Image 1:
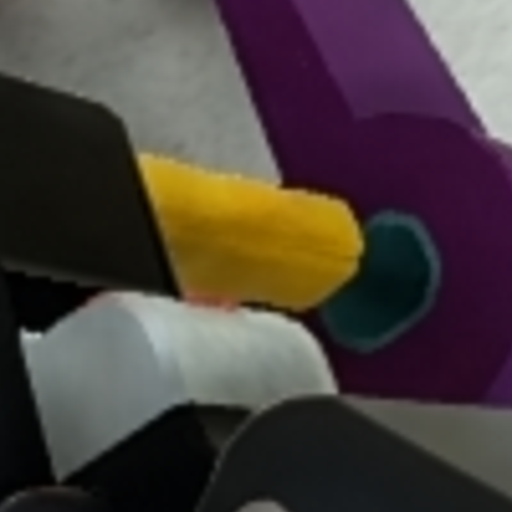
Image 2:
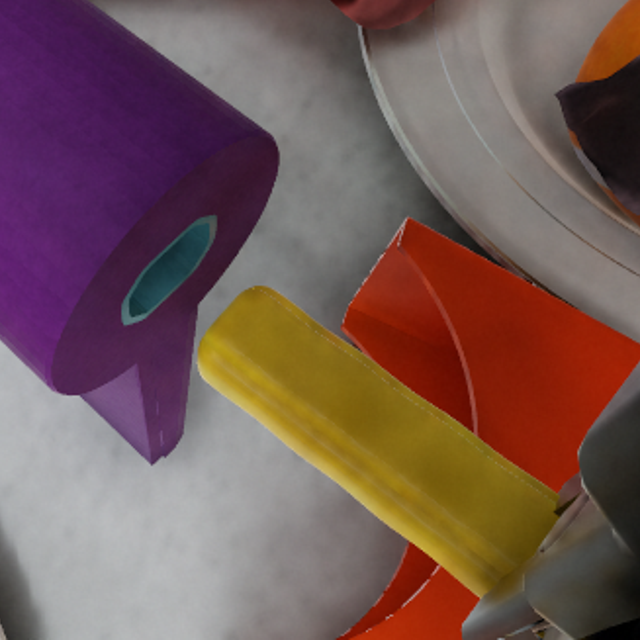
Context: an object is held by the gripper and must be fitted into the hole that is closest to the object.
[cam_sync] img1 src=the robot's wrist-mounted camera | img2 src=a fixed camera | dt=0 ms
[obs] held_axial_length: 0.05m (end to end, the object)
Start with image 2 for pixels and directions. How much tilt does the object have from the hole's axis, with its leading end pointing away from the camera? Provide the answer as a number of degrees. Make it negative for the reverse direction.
-1

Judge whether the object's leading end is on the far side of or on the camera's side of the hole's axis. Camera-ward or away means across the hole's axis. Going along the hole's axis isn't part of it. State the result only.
far side

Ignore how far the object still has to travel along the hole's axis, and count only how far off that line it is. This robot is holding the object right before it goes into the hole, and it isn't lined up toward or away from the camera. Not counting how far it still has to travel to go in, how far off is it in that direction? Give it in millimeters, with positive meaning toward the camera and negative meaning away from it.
-2 mm

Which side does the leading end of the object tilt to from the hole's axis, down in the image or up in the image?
down

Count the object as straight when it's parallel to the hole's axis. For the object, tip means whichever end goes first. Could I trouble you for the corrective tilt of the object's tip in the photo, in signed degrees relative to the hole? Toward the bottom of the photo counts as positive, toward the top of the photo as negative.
-3°
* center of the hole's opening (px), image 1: [376, 282]
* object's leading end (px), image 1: [325, 255]
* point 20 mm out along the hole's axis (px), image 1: [263, 255]
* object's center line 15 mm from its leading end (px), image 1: [229, 238]
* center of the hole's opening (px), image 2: [169, 270]
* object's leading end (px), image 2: [221, 321]
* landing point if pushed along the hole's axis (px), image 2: [170, 278]
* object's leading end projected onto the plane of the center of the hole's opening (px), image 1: [367, 266]

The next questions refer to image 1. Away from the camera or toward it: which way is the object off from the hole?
away

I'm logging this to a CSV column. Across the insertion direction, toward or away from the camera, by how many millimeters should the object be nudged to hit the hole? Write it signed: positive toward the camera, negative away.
2
